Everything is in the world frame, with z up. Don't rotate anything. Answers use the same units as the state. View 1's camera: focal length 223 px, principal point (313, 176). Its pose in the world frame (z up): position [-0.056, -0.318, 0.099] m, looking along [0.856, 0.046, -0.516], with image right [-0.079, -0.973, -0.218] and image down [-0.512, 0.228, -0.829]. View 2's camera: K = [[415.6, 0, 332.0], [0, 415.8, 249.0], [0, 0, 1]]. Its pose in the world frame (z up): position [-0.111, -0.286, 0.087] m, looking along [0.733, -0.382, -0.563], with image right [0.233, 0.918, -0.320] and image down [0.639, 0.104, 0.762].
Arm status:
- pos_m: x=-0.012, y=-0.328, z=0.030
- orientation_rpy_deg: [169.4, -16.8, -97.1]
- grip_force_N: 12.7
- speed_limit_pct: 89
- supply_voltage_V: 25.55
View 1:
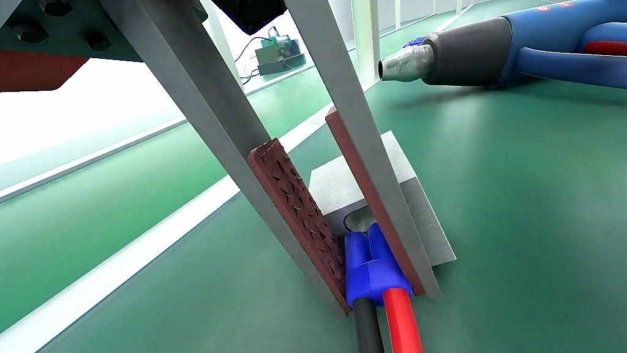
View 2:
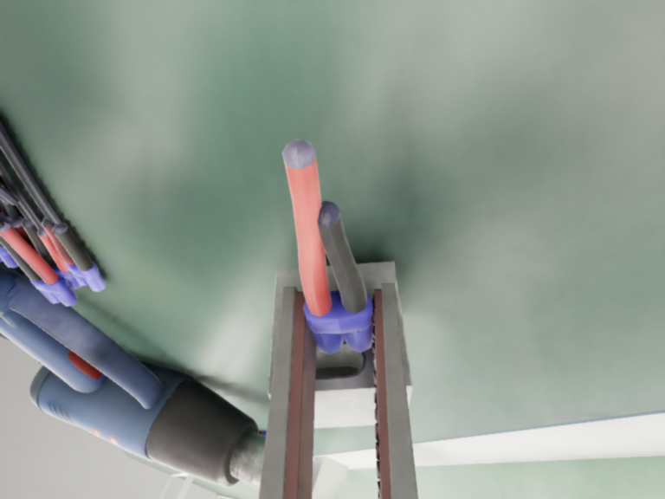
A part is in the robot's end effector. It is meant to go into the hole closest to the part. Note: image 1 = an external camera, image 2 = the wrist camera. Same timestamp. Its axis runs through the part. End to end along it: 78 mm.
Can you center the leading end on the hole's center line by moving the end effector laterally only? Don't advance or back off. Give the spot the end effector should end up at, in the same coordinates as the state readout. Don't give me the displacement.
x=-0.012, y=-0.330, z=0.037
